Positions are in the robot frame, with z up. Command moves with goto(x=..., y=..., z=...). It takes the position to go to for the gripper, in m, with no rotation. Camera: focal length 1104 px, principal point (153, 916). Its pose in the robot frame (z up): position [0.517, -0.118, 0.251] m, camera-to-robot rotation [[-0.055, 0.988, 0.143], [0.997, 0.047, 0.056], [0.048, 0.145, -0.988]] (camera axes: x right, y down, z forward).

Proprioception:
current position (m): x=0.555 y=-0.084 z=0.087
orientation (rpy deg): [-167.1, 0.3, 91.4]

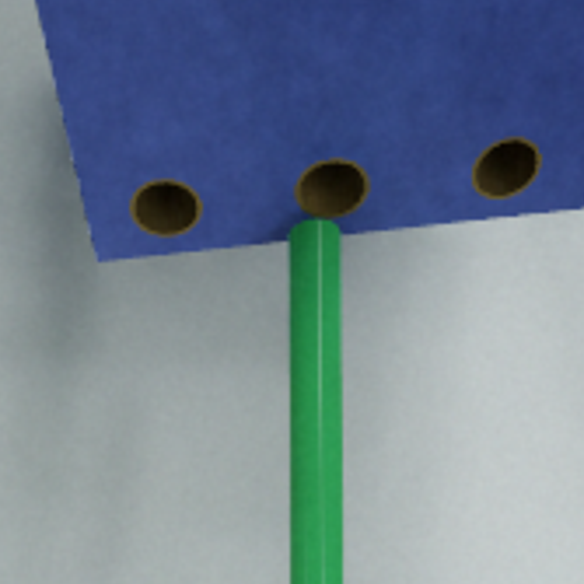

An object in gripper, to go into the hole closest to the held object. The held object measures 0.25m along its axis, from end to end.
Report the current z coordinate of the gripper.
0.087 m
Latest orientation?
[-167.1, 0.3, 91.4]
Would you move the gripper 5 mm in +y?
goto(x=0.555, y=-0.079, z=0.087)
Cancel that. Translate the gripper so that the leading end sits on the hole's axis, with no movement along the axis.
goto(x=0.552, y=-0.082, z=0.093)
